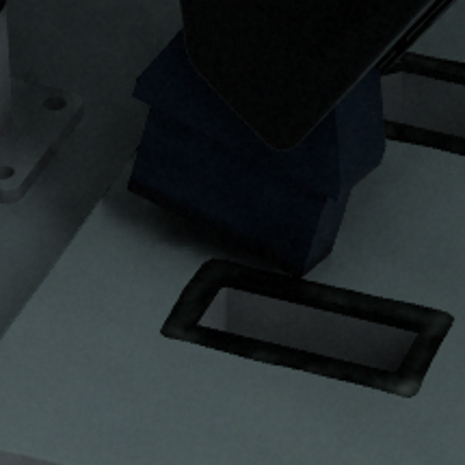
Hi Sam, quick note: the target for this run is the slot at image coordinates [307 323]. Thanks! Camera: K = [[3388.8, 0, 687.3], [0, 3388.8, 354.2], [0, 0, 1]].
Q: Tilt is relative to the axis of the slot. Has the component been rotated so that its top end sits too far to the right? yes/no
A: yes

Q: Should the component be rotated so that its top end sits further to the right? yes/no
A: no

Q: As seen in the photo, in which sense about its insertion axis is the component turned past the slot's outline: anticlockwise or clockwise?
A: clockwise

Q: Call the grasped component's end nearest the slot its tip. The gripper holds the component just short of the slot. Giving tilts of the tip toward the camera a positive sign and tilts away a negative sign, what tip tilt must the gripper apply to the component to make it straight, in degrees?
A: -4°

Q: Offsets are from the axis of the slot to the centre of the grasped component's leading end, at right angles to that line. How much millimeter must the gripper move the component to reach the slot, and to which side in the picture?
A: 7.0 mm to the right

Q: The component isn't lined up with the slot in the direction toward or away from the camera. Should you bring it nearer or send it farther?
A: Nearer
